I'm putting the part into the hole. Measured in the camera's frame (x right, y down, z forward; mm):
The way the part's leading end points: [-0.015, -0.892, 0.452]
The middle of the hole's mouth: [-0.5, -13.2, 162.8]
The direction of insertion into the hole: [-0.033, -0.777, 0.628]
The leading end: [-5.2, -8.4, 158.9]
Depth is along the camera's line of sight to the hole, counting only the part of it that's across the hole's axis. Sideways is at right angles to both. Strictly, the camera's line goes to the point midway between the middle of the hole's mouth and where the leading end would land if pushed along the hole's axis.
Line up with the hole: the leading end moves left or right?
Right
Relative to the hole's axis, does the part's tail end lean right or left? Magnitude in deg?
1.1° left
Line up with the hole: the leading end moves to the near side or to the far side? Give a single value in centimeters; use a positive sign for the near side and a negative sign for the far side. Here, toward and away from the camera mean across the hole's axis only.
-0.01
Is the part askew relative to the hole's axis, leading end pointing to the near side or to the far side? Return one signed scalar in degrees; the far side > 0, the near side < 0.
-12.1
